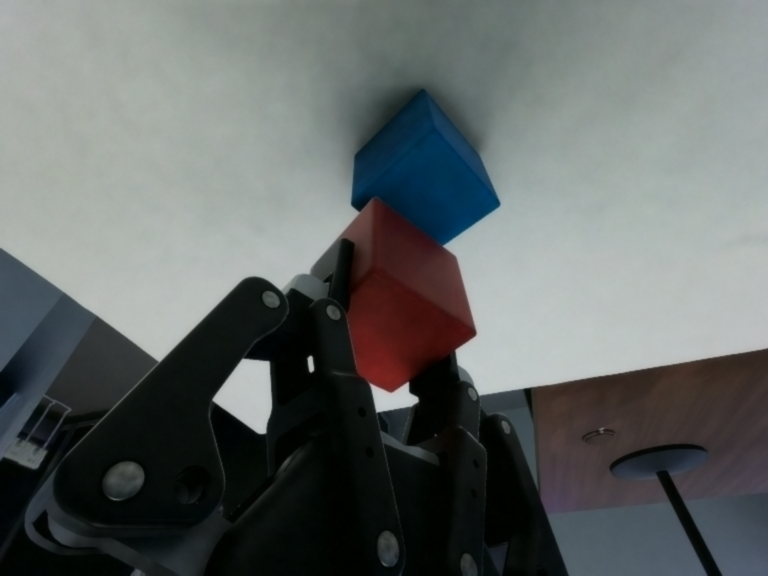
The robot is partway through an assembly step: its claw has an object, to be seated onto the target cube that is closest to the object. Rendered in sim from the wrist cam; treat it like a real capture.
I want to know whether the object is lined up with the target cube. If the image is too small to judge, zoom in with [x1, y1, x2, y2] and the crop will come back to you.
[200, 0, 600, 400]
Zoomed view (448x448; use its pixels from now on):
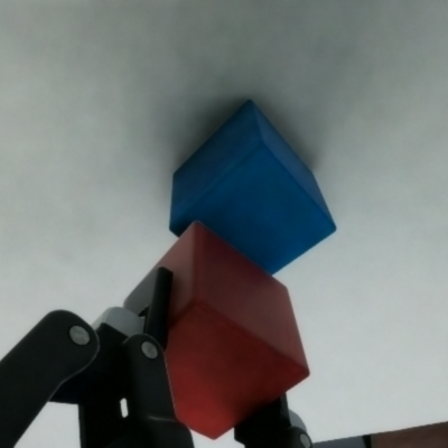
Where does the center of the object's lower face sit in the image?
(204, 293)
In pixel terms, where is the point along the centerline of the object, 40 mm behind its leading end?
(205, 362)
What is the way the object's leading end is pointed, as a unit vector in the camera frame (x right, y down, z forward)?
[-0.01, -0.66, 0.75]
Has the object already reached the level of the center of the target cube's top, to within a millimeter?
No
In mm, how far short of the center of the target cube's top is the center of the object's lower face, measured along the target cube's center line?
13.8 mm
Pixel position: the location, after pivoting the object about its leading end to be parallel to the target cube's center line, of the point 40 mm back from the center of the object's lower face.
(207, 368)
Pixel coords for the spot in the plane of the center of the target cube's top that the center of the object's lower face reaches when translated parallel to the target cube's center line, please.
(204, 272)
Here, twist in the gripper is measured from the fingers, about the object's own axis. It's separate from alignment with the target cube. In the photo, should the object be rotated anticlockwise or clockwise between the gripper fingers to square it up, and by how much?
It should be rotated 2° clockwise between the fingers.
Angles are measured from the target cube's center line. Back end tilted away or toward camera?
toward
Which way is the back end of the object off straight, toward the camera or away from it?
Toward the camera, by 5°.
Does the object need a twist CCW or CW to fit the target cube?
It needs a 6° twist CW.
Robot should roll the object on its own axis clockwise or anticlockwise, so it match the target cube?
clockwise
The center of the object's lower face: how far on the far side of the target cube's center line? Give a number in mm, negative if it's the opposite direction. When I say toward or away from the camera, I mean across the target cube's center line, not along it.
18.9
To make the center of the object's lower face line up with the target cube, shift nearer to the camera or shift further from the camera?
Nearer
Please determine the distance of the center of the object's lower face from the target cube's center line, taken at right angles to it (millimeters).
29.4 mm
